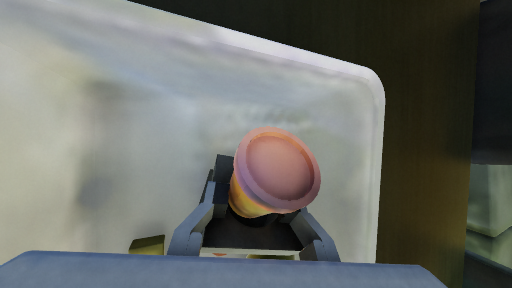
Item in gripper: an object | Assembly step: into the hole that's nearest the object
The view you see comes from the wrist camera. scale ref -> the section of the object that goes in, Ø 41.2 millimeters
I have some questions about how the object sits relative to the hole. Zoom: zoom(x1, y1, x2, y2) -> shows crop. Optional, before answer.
zoom(200, 140, 310, 250)
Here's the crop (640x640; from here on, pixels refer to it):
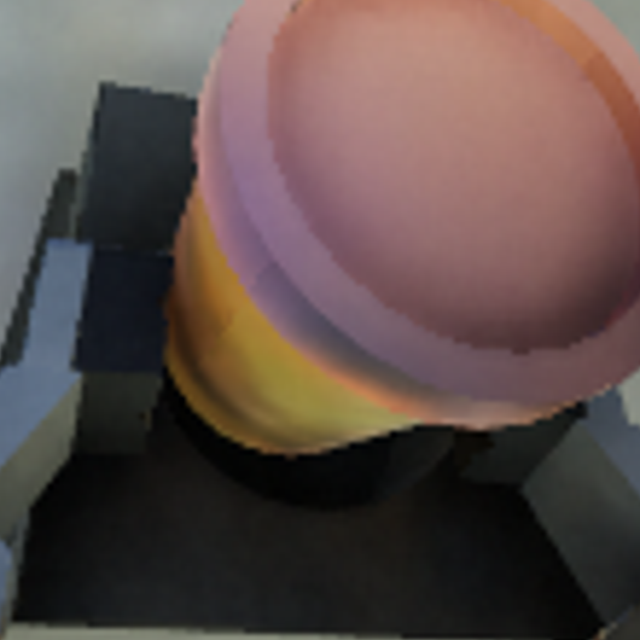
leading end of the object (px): x=284, y=317
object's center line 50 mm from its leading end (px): x=453, y=147
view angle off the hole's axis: 26°
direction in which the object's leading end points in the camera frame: [-0.35, 0.55, 0.76]
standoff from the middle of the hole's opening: 1.3 mm
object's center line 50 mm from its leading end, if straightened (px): x=424, y=132
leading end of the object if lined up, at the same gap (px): x=321, y=318
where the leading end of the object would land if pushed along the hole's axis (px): x=282, y=320
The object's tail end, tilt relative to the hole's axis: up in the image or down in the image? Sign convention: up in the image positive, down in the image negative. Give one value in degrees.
-1
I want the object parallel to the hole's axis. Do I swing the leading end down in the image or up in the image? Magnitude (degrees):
down, 1°
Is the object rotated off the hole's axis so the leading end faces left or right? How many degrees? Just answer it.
left, 3°
